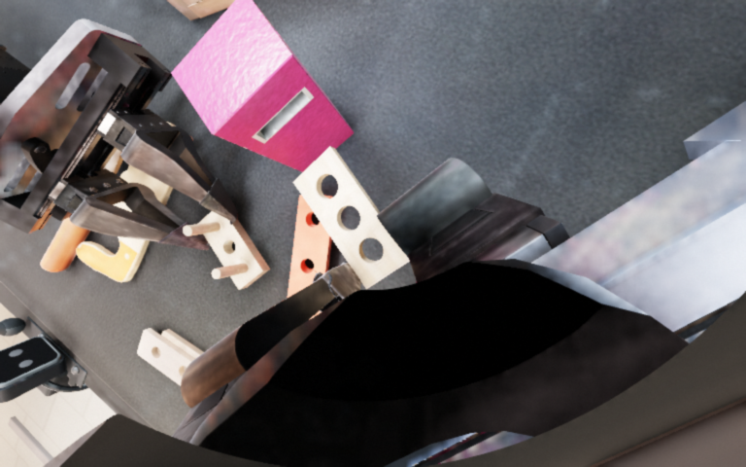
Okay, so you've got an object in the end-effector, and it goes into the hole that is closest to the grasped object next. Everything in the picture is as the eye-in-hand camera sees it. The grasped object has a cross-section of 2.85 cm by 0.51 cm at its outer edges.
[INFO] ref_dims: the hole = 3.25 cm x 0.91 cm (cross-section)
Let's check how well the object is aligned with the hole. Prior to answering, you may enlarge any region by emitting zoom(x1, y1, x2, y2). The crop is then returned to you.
zoom(150, 30, 440, 320)
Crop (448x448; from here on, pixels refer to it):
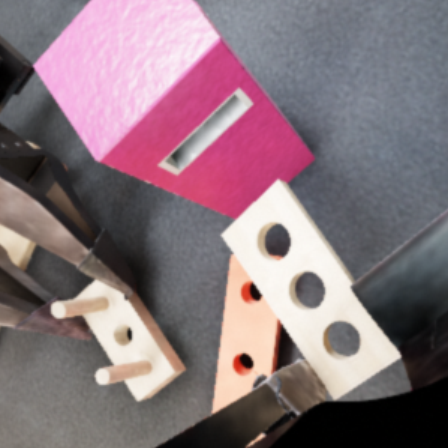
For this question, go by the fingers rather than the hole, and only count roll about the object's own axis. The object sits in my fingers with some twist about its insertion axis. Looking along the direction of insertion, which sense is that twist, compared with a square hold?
Counterclockwise
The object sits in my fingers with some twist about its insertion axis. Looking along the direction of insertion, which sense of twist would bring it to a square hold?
Clockwise
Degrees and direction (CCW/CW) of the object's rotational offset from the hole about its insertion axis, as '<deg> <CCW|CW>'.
8 CCW
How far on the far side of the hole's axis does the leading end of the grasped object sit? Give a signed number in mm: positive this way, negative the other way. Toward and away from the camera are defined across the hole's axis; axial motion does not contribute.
3.1
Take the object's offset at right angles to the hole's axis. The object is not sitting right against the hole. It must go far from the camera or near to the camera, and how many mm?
Near to the camera, by 3.1 mm.
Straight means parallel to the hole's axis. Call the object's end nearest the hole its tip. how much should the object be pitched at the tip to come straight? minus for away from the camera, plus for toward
-2°
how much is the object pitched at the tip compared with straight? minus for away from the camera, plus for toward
+2°
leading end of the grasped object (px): [252, 208]
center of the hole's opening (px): [206, 134]
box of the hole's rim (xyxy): [163, 93, 247, 170]
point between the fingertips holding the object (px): [340, 334]
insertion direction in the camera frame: [-0.58, -0.81, 0.10]
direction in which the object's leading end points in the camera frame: [-0.57, -0.82, 0.06]
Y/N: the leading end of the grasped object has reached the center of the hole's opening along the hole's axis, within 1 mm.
no
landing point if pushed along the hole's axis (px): [205, 142]
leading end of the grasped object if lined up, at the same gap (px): [254, 202]
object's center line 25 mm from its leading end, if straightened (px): [294, 267]
